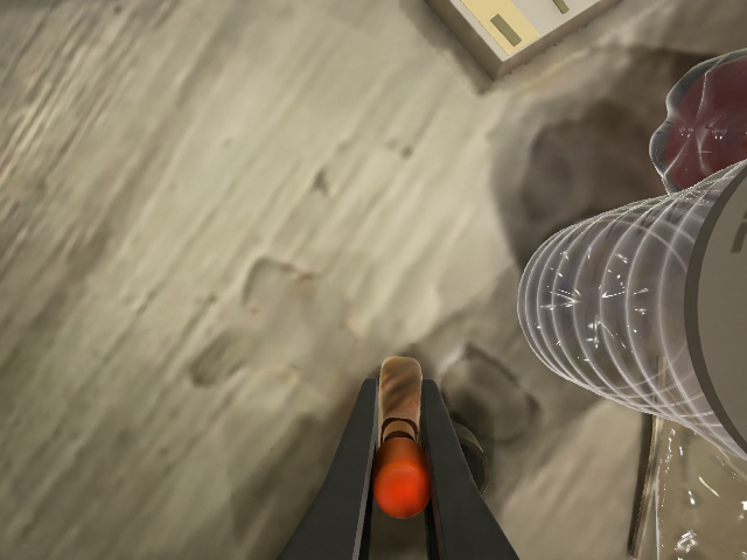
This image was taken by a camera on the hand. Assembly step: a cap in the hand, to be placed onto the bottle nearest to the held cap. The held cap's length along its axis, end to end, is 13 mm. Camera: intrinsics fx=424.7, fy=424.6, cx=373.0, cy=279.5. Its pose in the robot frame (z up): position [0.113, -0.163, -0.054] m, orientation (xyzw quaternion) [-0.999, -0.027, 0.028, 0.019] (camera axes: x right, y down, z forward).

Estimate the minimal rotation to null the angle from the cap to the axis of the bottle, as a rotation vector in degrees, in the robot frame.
[-3, -1, 0]
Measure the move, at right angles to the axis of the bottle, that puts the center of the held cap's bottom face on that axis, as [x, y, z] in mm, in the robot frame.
[-0.1, -2.4, 0.0]
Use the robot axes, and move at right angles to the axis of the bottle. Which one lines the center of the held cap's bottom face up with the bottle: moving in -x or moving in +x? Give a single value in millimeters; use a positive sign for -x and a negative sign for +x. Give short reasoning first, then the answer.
Move right ≈ -0.2 mm, along [1.00, 0.07, 0.00]
Move away from the camera ≈ 2.4 mm, along [0.07, -1.00, 0.00]
x: -0.2 × 1.0 + 2.4 × 0.07 = 0.0 mm
=> 0.0
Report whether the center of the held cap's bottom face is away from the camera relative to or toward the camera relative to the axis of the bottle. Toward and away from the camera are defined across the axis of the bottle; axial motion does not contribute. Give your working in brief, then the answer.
Leading end at (400, 462), bottle at (399, 447)
Gap along the axis ≈ 16.1 mm
Pushed straight on, it lands at (399, 439)
Its miss has a component of 8.9 px toward the camera
Scale that way ≈ 3.75 px/mm
Offset = 8.9 / 3.75 = 2.4 mm
=> Toward
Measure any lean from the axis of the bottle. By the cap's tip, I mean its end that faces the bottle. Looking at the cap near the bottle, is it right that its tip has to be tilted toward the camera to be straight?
No
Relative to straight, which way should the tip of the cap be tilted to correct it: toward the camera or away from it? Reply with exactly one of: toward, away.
away
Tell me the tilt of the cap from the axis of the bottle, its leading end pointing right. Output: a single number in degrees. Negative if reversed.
-1
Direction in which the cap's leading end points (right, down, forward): [0.04, -0.02, 1.00]
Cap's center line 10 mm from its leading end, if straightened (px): (400, 480)
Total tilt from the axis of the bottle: 4 deg
